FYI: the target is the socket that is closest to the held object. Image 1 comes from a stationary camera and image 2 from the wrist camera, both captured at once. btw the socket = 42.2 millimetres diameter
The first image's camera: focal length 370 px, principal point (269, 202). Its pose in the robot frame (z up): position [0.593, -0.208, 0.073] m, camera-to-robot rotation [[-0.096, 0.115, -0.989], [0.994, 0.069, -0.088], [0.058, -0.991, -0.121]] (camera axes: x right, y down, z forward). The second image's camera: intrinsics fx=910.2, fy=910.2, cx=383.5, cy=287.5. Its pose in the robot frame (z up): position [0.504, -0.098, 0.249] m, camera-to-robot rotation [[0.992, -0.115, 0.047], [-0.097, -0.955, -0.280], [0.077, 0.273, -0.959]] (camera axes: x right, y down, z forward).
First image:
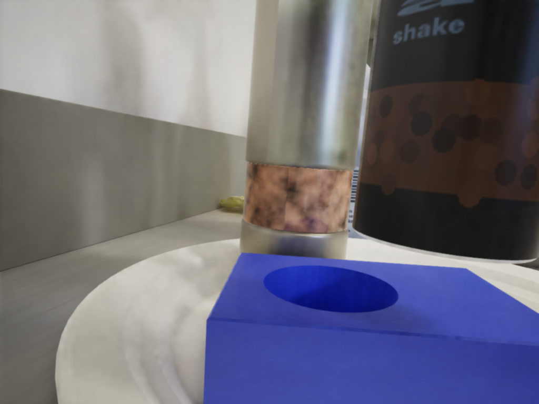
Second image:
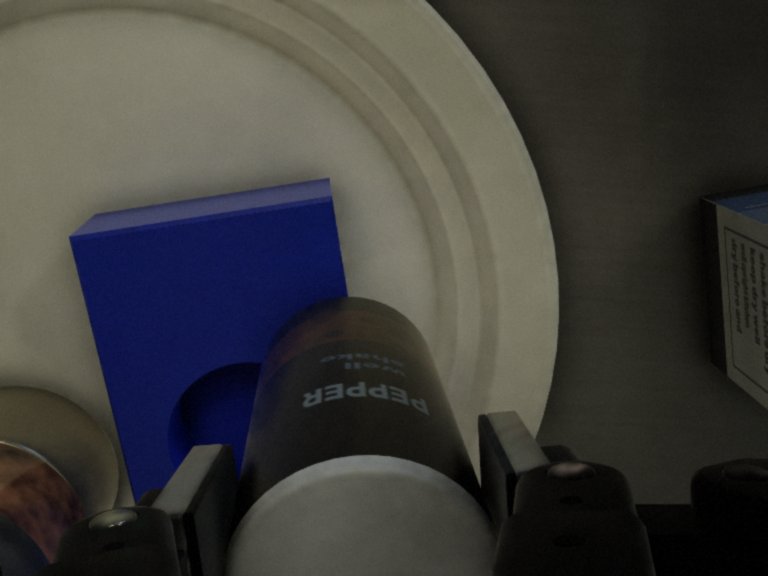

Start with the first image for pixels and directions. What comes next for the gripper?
Shift the held object 27.0 mm to the left and 21.6 mm further from the camera. Then push it straight in.
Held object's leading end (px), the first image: (437, 240)
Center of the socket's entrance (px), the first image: (329, 284)
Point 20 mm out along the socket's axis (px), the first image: (334, 223)
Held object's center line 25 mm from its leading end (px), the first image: (452, 134)
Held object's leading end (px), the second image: (347, 379)
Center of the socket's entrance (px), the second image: (250, 439)
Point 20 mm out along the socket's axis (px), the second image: (245, 476)
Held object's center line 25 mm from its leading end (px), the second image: (351, 422)
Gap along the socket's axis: 22.3 mm
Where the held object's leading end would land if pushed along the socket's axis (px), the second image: (344, 347)
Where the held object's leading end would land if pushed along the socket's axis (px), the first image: (426, 329)
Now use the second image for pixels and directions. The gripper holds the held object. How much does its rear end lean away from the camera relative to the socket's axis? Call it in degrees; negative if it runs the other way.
-2
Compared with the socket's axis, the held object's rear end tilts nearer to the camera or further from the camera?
Nearer
